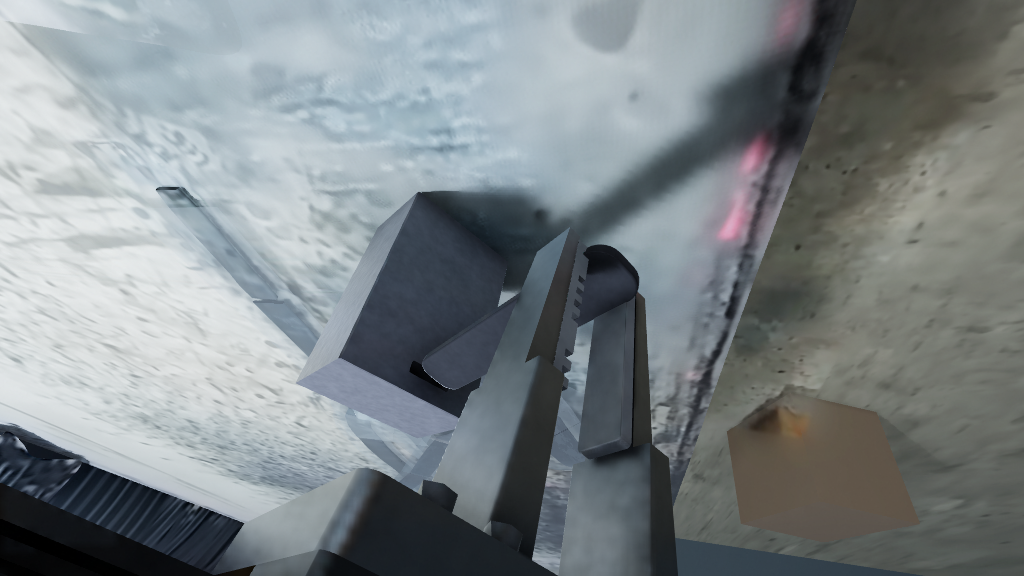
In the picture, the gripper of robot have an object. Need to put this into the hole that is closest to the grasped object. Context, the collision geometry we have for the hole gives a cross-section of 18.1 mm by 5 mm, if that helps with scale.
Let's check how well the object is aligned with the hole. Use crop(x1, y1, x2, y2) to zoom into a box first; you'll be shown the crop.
crop(360, 310, 550, 500)
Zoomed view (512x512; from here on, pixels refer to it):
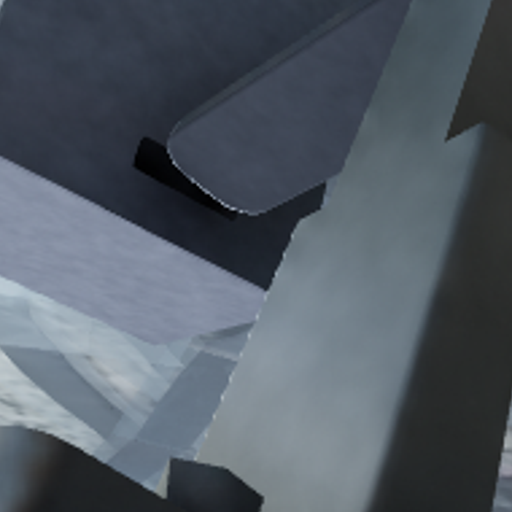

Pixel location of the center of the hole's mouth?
(189, 179)

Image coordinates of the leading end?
(203, 176)

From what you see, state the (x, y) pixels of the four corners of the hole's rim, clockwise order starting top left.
(142, 134), (244, 190), (235, 222), (131, 166)

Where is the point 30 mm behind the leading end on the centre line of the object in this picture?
(332, 101)

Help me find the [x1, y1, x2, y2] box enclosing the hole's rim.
[131, 134, 244, 222]

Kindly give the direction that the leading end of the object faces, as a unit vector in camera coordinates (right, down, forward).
[-0.64, 0.43, 0.64]

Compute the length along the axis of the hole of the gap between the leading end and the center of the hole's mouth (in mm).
3.3 mm

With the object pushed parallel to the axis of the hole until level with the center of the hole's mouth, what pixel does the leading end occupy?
(190, 181)

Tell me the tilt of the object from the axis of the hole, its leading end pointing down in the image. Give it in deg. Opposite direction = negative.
5

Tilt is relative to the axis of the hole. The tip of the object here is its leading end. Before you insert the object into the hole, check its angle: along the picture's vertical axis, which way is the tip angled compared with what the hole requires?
Down

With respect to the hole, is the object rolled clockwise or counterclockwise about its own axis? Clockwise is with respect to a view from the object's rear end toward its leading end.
Clockwise

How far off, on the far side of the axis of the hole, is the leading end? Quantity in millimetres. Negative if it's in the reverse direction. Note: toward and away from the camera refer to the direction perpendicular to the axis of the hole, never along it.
-0.1
